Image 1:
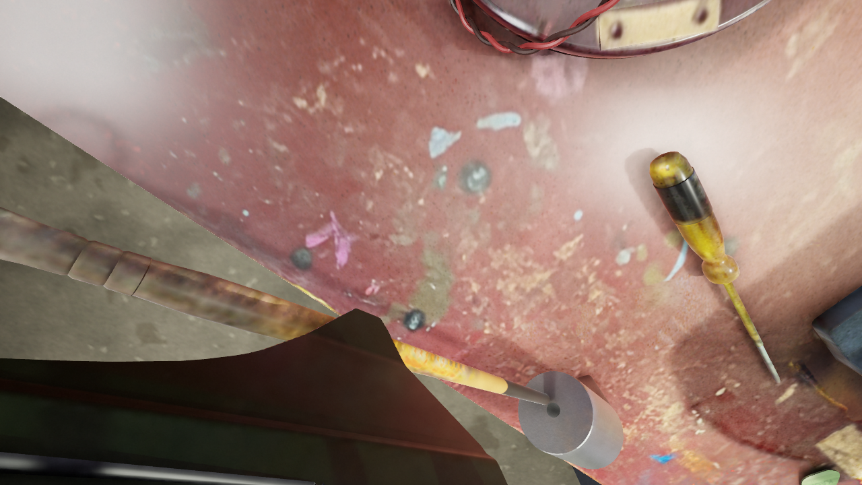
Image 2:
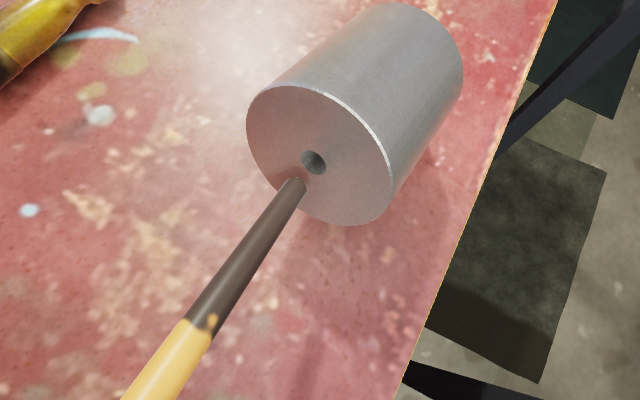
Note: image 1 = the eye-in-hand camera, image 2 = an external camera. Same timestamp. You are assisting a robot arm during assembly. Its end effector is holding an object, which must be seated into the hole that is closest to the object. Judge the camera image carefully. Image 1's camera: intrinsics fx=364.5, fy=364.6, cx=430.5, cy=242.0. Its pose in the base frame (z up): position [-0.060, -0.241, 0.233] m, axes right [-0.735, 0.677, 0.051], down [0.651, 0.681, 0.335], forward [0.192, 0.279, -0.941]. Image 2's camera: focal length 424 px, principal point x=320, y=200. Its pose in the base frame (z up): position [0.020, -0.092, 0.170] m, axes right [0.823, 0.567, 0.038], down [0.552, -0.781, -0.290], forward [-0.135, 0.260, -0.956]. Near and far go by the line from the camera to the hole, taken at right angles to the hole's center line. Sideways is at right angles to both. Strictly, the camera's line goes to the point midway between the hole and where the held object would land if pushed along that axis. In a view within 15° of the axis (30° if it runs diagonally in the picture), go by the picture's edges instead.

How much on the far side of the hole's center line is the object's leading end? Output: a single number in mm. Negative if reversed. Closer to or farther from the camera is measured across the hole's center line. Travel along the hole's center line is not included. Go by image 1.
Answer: 4.7
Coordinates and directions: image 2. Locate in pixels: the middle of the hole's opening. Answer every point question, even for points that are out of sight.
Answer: x=313, y=163
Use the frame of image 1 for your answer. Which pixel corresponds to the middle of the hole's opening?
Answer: x=553, y=410
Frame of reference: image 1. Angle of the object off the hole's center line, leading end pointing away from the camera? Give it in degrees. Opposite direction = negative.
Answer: 0
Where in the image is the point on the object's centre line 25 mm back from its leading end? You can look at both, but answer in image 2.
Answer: x=256, y=244
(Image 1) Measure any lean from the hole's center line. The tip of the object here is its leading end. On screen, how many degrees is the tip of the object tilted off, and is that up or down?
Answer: 7°, up
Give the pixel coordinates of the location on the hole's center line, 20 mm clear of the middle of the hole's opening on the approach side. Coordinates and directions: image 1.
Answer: x=539, y=401
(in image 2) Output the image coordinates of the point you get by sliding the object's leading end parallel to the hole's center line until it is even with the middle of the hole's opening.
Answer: x=307, y=173
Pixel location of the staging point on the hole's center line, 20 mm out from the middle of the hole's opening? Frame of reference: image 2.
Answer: x=272, y=207
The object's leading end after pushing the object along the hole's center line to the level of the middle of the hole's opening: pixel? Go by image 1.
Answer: x=549, y=401
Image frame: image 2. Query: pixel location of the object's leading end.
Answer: x=299, y=182
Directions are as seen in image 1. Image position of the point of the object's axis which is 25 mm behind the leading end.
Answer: x=525, y=393
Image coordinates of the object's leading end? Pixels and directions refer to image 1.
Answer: x=546, y=399
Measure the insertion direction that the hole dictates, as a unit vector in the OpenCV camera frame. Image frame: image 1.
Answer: [0.61, 0.52, 0.60]
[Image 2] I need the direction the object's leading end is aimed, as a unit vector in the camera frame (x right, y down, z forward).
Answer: [0.41, -0.65, 0.64]
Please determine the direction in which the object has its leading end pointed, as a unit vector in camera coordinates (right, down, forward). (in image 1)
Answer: [0.68, 0.41, 0.61]
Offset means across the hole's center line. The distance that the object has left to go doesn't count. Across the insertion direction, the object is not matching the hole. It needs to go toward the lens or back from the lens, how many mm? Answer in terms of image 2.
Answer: Toward the lens, 5.7 mm.
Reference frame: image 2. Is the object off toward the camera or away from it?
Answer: away
